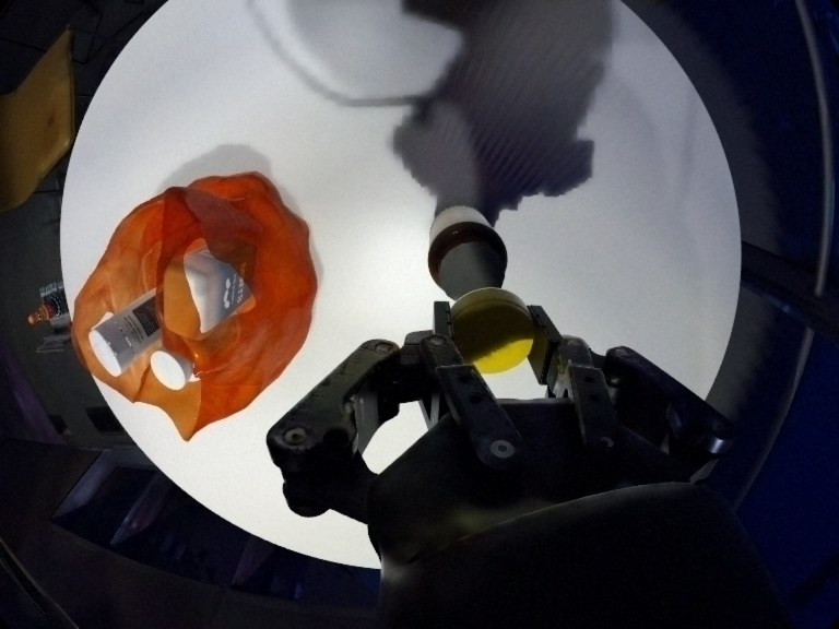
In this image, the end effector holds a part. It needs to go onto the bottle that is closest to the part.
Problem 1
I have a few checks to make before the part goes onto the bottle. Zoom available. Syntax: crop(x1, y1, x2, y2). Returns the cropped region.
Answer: crop(370, 180, 560, 370)
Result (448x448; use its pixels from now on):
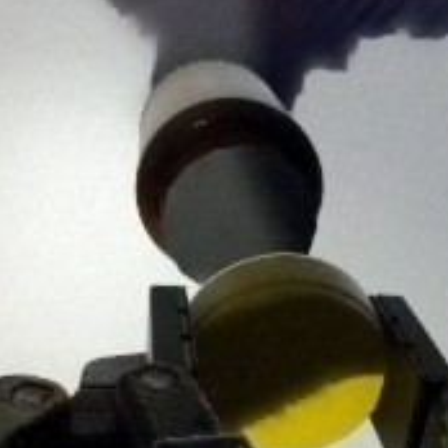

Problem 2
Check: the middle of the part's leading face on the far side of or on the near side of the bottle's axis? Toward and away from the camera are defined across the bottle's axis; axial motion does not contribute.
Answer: Far side

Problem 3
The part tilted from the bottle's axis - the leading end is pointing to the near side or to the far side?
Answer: Near side

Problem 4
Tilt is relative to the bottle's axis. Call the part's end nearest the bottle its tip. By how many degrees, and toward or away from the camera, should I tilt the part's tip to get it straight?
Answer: 11 degrees, away from the camera.

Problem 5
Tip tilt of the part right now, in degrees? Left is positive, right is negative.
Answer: -3°

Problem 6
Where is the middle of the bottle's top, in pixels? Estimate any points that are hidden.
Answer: (240, 223)

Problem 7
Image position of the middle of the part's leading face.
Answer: (277, 337)

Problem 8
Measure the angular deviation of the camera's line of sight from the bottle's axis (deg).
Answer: 19 degrees

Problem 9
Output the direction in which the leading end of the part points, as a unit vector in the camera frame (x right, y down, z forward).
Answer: [0.03, -0.60, 0.80]

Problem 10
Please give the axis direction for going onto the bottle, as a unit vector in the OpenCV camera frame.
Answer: [0.04, -0.42, 0.91]

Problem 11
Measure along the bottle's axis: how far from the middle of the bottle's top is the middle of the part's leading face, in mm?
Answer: 36.5 mm

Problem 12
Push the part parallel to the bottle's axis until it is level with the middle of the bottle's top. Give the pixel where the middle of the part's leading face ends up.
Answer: (256, 269)
